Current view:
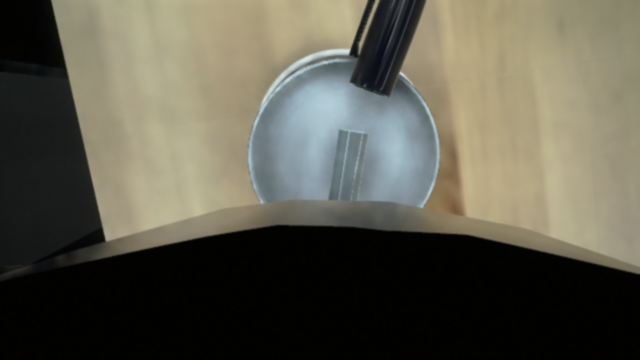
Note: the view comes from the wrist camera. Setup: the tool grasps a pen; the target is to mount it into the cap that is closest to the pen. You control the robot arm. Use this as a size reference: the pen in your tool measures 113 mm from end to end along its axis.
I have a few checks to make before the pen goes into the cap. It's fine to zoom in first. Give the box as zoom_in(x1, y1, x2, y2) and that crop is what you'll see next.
zoom_in(250, 40, 430, 220)
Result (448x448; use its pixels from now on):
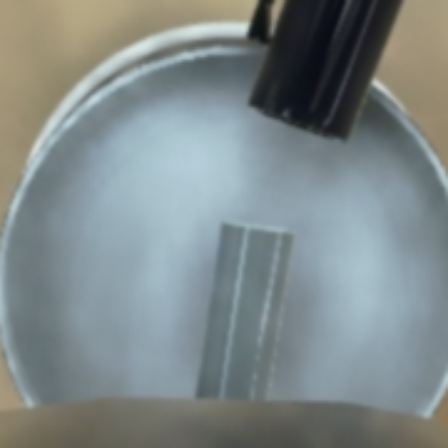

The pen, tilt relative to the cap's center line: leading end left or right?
Left

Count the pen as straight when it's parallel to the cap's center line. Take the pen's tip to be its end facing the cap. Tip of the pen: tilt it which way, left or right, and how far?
11.8° to the right

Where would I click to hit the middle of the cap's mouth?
(296, 125)

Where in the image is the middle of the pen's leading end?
(258, 227)

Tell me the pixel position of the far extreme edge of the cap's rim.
(296, 126)

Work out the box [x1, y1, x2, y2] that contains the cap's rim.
[256, 110, 337, 140]

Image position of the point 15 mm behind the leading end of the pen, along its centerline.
(238, 348)

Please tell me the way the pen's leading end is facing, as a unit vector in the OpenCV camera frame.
[0.15, -0.98, -0.16]

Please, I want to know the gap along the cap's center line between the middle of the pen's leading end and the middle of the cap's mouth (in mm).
12.9 mm

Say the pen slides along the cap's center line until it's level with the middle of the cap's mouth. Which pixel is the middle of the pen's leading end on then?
(296, 125)

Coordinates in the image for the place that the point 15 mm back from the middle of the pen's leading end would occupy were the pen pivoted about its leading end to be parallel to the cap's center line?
(214, 342)
